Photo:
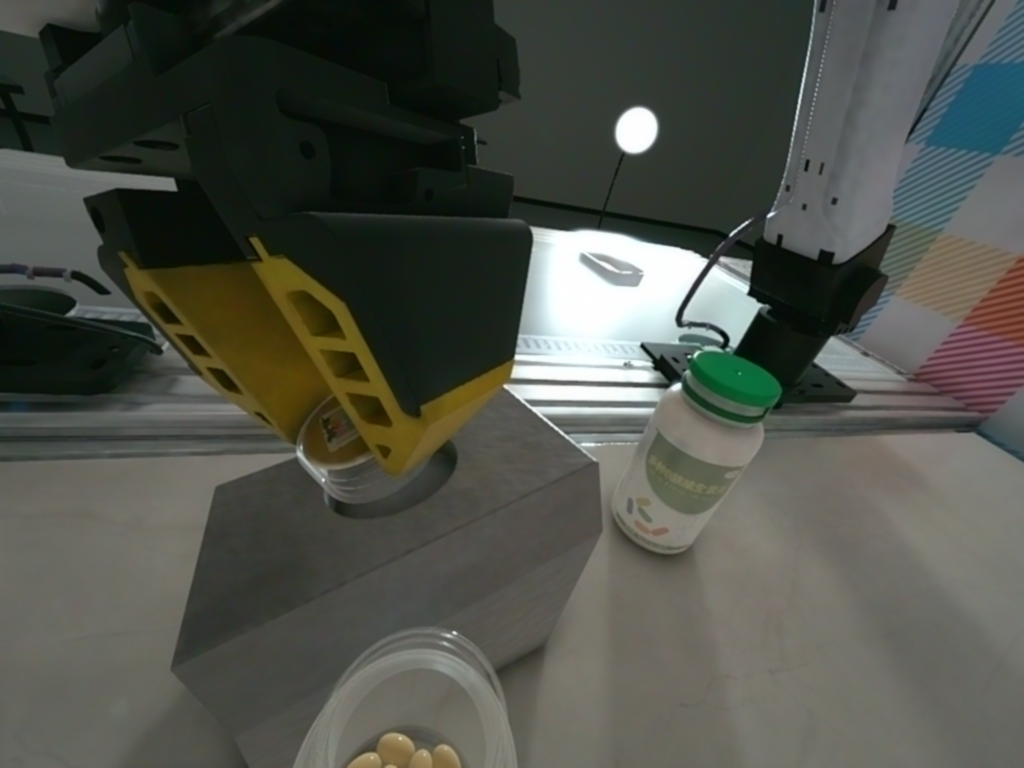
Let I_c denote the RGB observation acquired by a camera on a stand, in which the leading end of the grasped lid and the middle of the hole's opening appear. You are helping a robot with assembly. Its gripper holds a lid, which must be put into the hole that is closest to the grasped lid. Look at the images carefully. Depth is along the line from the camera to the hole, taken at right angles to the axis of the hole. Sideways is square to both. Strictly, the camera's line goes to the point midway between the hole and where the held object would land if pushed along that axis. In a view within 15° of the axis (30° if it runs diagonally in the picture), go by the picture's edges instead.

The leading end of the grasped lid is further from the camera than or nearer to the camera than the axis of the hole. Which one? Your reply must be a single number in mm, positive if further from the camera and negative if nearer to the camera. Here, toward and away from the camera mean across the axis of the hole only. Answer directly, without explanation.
2
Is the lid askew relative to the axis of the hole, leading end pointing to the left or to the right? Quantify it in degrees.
12° right
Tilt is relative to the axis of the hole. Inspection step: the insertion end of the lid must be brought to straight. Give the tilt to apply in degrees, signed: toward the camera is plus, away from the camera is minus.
10°
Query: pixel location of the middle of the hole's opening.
(392, 468)
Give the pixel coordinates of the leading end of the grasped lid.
(381, 448)
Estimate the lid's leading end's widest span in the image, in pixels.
130
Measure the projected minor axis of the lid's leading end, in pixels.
80
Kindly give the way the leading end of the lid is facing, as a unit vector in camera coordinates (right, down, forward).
[0.25, 0.71, 0.65]
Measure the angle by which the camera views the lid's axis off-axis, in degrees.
50
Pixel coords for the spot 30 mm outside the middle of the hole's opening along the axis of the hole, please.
(364, 387)
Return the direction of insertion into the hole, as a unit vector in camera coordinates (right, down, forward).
[0.14, 0.88, 0.46]
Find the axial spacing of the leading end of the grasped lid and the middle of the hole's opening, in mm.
7
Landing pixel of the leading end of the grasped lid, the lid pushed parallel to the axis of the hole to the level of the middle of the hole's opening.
(387, 466)
